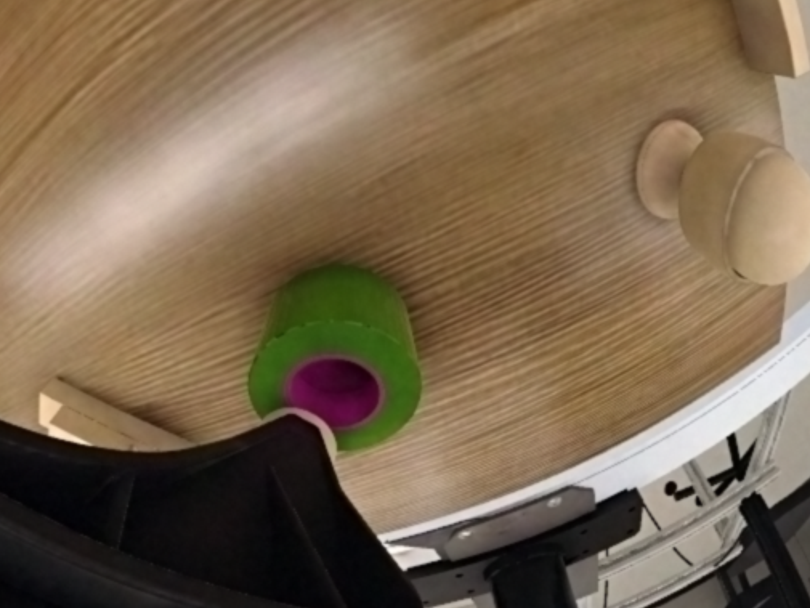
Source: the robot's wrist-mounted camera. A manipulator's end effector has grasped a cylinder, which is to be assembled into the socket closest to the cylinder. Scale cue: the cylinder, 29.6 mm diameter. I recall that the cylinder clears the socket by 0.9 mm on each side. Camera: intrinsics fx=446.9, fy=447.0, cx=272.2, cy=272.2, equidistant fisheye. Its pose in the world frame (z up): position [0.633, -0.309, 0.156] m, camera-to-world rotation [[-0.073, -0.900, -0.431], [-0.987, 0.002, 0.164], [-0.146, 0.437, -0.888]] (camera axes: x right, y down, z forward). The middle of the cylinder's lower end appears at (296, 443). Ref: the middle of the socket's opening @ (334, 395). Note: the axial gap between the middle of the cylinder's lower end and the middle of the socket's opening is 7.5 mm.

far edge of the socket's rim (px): (329, 427)
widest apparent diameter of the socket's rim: 90 px
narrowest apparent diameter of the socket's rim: 68 px
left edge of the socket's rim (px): (288, 390)
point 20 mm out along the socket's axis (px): (331, 437)
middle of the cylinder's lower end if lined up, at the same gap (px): (333, 410)
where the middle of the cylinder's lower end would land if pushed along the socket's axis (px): (298, 428)

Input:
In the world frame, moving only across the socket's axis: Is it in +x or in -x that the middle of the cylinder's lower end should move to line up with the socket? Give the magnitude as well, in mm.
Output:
+x, 17.2 mm

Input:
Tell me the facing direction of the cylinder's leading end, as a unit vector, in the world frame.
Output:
[-0.28, -0.17, -0.94]

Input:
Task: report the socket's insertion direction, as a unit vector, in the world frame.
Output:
[0.00, 0.00, -1.00]

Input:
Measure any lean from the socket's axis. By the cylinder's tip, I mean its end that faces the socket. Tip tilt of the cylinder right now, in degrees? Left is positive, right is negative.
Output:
-11°

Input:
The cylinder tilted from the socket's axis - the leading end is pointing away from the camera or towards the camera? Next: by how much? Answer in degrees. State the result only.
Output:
away, 16°

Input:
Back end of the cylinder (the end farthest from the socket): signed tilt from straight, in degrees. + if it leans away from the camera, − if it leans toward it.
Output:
-16°

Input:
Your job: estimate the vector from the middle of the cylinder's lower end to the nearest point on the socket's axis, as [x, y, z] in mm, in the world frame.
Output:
[17.2, -12.8, 0.0]

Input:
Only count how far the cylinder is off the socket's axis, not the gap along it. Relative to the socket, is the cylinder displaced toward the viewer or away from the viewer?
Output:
Away from the viewer

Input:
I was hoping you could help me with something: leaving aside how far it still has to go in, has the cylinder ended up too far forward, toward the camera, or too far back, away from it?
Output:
back
